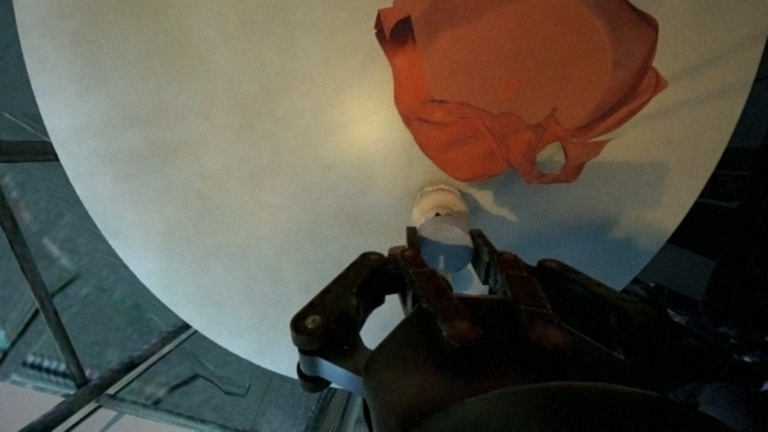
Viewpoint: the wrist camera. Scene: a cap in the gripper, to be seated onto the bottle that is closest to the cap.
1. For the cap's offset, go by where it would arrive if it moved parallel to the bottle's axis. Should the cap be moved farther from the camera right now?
Yes
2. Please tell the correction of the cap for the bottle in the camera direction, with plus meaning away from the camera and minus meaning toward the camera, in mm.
+2 mm
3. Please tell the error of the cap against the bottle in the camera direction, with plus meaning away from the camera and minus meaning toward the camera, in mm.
-2 mm
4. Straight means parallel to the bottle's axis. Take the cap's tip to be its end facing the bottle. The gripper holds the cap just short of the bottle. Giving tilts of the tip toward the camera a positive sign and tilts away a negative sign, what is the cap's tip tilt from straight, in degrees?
+8°
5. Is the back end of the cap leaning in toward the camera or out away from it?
away
